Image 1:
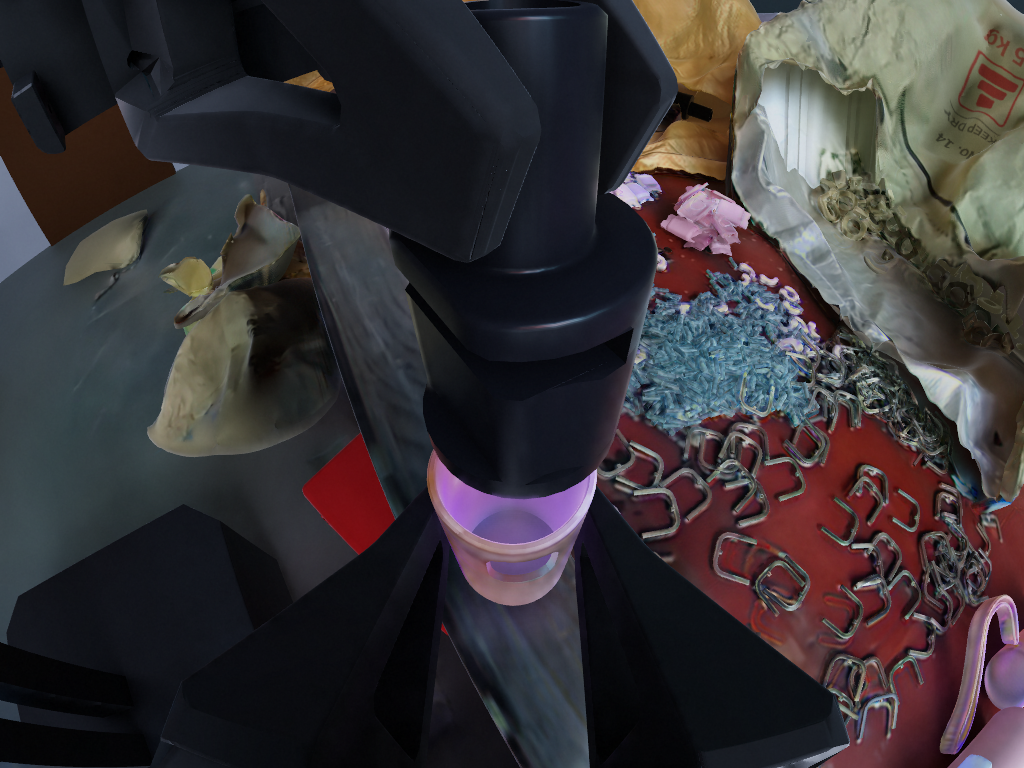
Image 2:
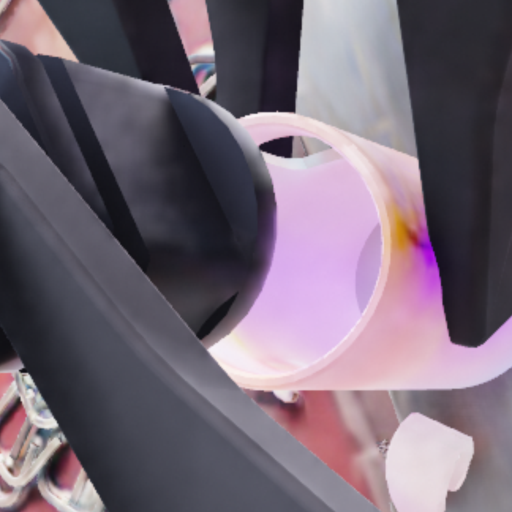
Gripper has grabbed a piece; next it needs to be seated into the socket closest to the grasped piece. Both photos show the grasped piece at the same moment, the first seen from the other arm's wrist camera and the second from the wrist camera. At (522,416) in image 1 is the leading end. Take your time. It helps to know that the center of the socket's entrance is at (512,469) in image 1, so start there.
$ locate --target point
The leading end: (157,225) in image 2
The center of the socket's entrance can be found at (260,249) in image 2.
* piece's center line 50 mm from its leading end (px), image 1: (511,35)
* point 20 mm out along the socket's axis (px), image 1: (511,409)
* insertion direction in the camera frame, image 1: [0.00, 0.59, 0.81]
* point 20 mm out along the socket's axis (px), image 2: (164,231)
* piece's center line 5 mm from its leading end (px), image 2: (130,222)
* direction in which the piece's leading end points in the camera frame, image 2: [0.60, 0.07, 0.79]
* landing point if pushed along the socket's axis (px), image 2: (248,242)
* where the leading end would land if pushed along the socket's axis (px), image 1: (520,472)
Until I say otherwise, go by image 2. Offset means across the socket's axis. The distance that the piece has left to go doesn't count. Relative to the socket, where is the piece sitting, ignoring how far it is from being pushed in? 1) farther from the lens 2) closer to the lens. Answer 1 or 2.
1
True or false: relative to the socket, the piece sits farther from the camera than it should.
True
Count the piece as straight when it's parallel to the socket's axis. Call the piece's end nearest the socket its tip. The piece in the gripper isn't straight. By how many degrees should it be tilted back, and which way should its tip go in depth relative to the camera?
2°, tip toward the camera
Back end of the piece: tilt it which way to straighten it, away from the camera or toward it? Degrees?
Away from the camera, 2°
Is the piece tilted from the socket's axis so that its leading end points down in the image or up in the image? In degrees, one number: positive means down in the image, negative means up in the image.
-2
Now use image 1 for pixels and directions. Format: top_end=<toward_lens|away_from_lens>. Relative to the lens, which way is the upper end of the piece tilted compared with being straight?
top_end=away_from_lens
